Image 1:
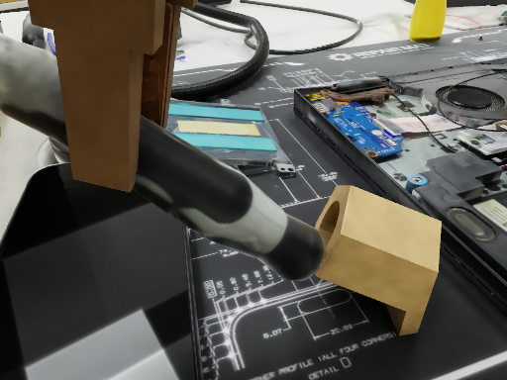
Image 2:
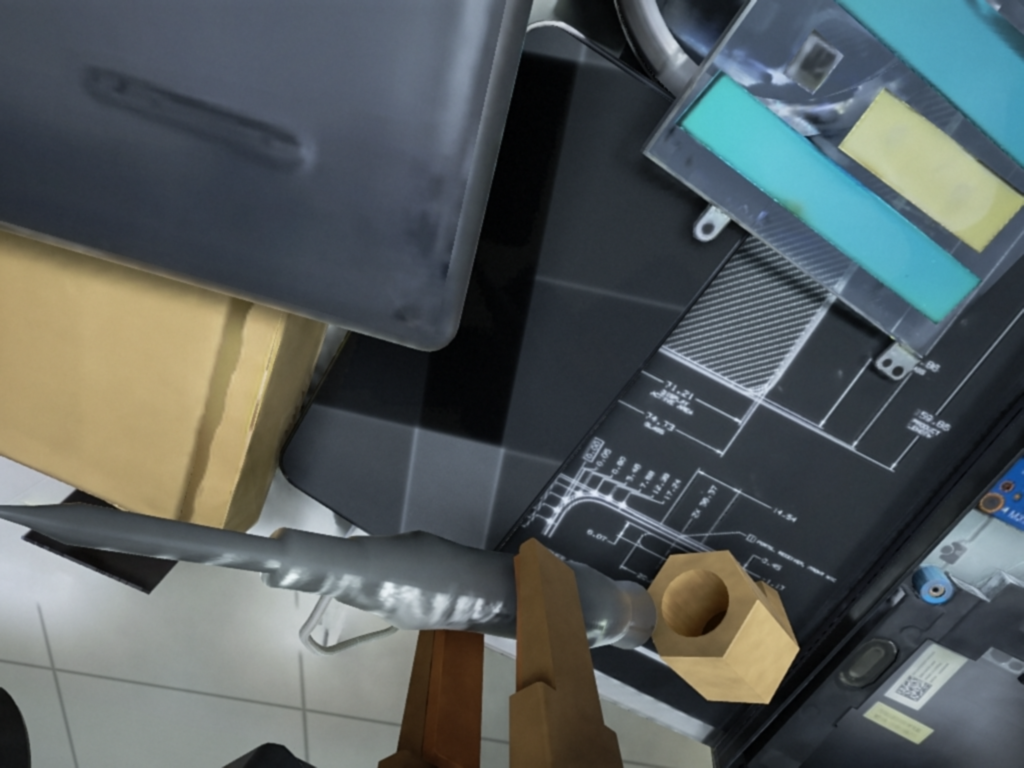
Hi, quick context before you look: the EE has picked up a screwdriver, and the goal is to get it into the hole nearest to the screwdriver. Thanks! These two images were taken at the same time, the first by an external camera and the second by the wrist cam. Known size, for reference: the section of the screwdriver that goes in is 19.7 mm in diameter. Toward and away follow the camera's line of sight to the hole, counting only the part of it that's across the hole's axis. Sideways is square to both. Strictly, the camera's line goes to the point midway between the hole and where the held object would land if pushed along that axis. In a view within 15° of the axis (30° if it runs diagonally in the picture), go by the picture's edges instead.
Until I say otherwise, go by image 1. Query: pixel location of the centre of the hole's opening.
(326, 227)

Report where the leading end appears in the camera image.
(308, 258)

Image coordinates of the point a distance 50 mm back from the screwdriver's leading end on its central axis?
(173, 174)

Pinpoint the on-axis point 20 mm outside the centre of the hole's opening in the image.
(273, 206)

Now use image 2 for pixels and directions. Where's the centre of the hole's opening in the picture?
(694, 602)

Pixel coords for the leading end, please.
(633, 615)

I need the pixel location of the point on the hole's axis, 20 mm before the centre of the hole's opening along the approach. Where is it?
(663, 569)

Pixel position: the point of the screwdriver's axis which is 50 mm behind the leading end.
(534, 600)

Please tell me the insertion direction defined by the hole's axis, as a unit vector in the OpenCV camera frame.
[0.57, 0.62, 0.53]

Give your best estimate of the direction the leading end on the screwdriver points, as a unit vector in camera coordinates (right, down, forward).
[0.60, 0.33, 0.73]

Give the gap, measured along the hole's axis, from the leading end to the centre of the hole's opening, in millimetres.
5 mm

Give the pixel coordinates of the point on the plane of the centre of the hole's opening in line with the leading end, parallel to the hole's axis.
(641, 622)

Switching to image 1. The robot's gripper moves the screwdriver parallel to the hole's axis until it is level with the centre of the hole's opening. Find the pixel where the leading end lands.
(323, 264)

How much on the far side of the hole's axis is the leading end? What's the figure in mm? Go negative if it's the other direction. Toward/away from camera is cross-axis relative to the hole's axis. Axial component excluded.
-13

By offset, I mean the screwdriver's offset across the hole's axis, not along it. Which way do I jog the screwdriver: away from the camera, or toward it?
away

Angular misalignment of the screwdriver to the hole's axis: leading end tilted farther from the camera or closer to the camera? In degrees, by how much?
Farther, 17.8°

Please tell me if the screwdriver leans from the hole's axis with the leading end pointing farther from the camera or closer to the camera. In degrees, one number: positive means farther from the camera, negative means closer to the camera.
17.8

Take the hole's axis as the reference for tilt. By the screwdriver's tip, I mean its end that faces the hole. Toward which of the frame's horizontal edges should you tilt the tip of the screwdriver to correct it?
Toward the top edge

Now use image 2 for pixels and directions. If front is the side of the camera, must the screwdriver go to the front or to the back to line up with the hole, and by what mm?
To the front, 8 mm.

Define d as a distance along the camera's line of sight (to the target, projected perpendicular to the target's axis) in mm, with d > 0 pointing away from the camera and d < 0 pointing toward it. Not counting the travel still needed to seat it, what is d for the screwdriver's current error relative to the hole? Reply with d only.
8
